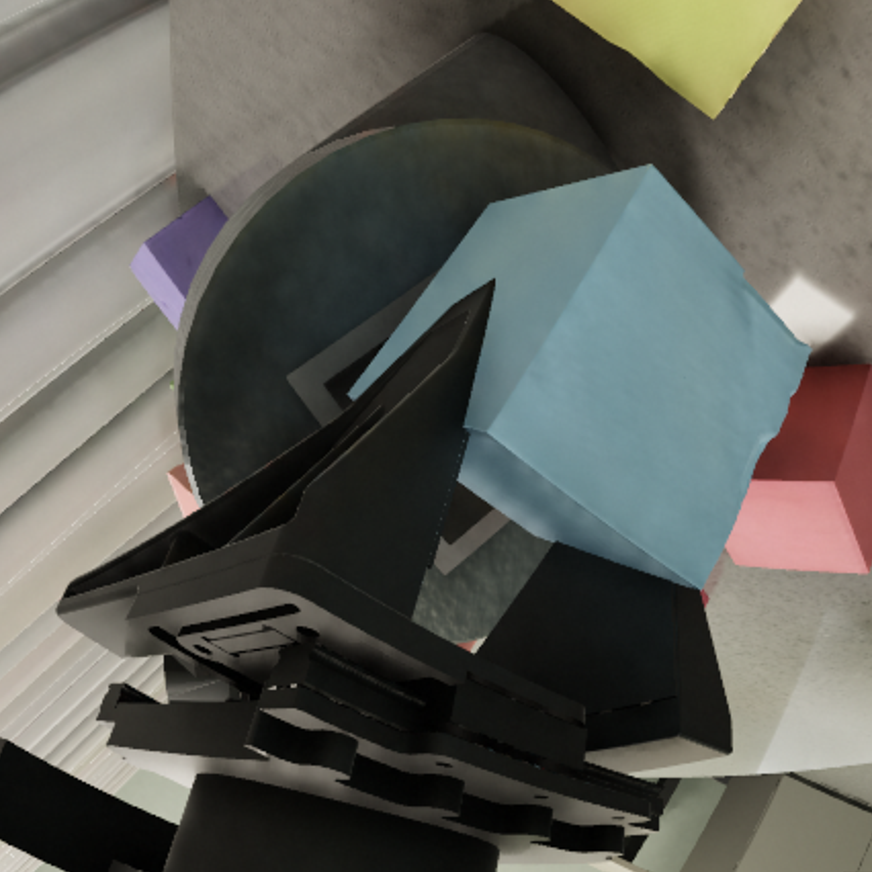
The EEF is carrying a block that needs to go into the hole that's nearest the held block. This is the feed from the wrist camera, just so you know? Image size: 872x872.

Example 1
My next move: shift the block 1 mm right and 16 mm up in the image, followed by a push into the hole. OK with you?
Not yet. That move goes the wrong way. Swing the block's tail end 7° left and 10° down in the image, pivoting on its leading end. Turn it 14° clockwise, as seen from its tail end. Move the block 1 mm right and 16 mm down in the image. Then push it straight in.
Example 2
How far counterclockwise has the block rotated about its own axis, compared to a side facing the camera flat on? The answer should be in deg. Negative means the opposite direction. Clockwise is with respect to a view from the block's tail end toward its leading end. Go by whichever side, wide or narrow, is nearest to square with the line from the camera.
-31
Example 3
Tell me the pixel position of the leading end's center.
(509, 373)
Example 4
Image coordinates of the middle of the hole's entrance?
(473, 406)
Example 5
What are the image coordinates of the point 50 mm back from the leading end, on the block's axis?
(648, 385)
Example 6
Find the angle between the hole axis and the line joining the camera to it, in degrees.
29°
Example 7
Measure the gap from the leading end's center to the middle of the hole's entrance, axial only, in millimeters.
25 mm
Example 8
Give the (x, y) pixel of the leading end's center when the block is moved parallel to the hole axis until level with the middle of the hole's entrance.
(469, 352)
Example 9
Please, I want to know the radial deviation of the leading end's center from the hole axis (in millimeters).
16 mm
